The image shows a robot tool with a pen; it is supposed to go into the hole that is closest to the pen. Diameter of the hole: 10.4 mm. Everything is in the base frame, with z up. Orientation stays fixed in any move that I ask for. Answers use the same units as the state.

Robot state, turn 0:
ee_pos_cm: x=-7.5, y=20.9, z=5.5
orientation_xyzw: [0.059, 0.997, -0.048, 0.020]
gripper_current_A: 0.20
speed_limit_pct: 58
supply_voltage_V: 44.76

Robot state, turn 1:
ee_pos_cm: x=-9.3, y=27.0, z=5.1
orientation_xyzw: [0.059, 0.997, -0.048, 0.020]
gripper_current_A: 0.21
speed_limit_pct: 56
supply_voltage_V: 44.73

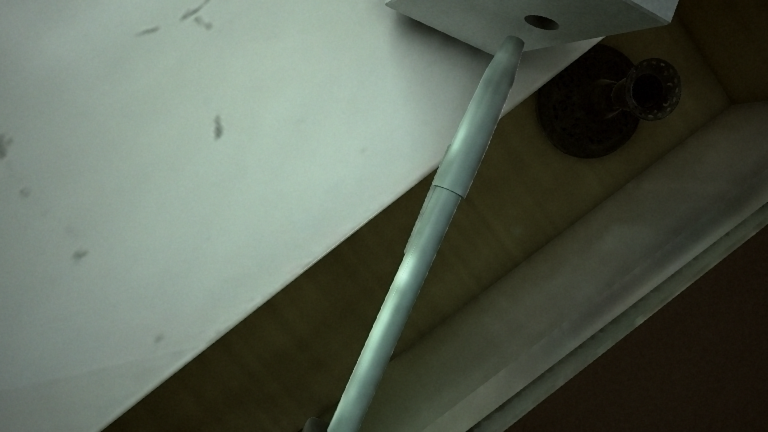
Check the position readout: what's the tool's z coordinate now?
5.1
